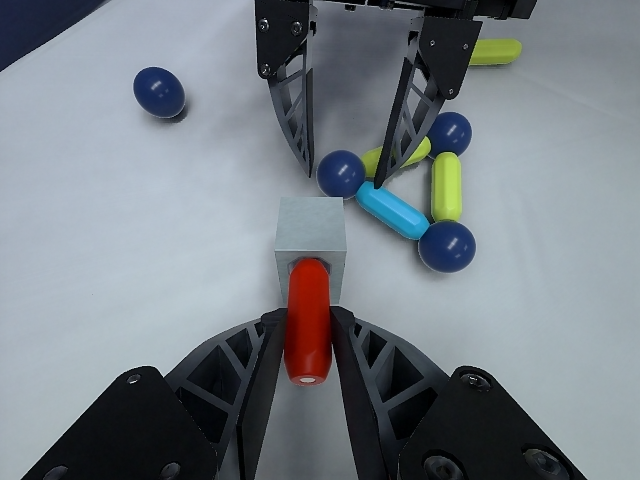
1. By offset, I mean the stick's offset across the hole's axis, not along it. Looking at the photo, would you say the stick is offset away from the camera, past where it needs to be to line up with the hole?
No

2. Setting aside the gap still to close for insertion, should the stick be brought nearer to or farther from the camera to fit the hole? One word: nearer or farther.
farther

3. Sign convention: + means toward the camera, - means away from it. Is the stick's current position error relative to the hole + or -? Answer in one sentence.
The error is +.

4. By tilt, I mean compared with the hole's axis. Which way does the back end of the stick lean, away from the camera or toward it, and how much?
Toward the camera, 3 degrees.

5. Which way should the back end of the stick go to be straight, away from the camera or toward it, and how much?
Away from the camera, 3 degrees.

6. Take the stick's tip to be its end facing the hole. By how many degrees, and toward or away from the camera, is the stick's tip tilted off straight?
3 degrees, away from the camera.
